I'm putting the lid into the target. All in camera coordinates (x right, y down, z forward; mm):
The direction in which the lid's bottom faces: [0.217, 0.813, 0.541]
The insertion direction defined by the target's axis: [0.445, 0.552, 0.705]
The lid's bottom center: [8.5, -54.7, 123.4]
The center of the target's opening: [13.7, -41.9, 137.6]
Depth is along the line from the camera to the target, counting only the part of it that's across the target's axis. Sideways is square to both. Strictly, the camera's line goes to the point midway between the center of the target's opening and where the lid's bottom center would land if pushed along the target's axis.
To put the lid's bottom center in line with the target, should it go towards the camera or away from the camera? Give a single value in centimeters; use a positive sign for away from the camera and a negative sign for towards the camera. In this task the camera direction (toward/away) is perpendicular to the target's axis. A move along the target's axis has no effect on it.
-0.06

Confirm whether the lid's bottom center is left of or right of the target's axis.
Right

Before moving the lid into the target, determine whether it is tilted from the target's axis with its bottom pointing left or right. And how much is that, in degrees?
Left, 16°

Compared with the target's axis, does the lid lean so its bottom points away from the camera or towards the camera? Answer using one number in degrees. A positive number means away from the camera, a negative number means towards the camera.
-16
